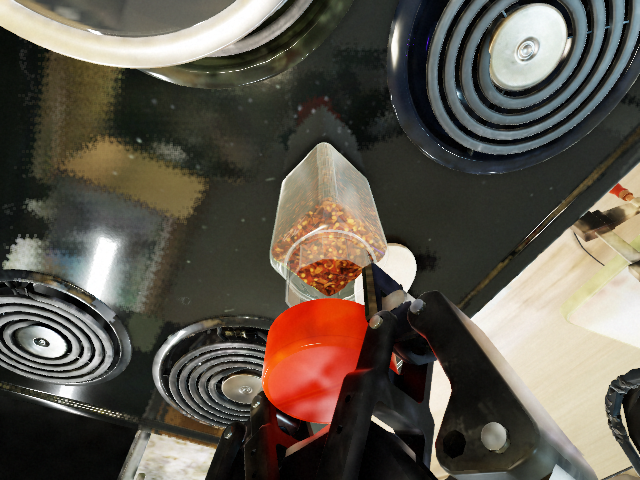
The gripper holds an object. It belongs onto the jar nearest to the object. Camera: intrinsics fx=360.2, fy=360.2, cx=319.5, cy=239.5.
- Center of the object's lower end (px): (329,343)
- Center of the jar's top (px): (331,294)
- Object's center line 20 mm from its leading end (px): (330,383)
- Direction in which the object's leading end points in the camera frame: [0.01, -0.56, 0.83]
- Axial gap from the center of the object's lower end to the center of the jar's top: 32.9 mm
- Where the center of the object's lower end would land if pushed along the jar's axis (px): (327,294)

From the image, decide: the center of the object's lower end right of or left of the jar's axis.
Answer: Left
